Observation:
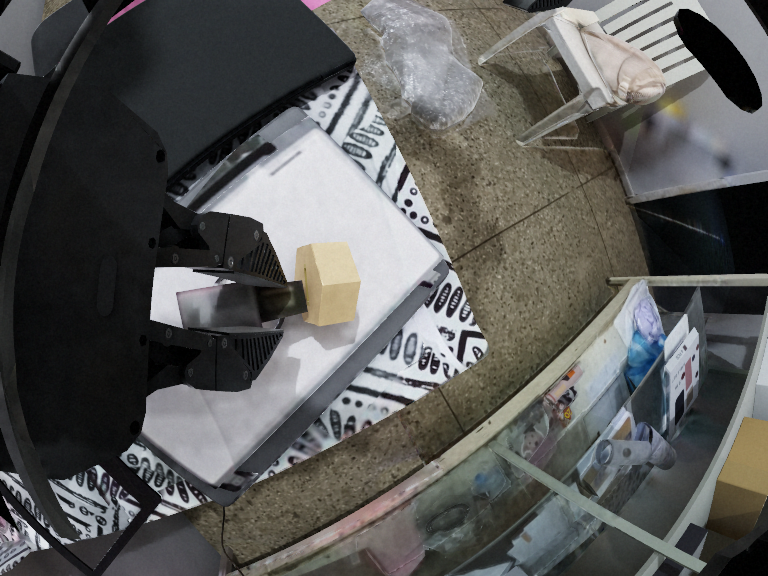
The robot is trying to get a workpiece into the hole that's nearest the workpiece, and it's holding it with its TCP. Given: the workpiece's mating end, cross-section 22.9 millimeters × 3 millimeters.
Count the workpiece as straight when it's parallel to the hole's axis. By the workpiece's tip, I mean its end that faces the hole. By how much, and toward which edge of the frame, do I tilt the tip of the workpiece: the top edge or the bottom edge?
3° toward the bottom edge
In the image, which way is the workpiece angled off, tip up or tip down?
Tip up
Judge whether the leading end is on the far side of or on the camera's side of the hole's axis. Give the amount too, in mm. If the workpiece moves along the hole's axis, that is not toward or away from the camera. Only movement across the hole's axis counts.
Unclear from this view: probably between 9 mm to the camera's side and 1 mm to the far side. I'd look again from closer, or from another side.
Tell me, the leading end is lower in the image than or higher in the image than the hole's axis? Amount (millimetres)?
lower, 7 mm
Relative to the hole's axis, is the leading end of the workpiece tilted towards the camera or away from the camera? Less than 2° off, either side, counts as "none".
away
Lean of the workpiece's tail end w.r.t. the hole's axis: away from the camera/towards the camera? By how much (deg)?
towards, 7°
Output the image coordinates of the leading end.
[305, 295]
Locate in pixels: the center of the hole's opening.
[306, 284]
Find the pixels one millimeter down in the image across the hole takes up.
1.4
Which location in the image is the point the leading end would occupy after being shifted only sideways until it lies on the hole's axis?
[302, 285]
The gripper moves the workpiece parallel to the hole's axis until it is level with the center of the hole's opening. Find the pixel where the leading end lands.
[308, 295]
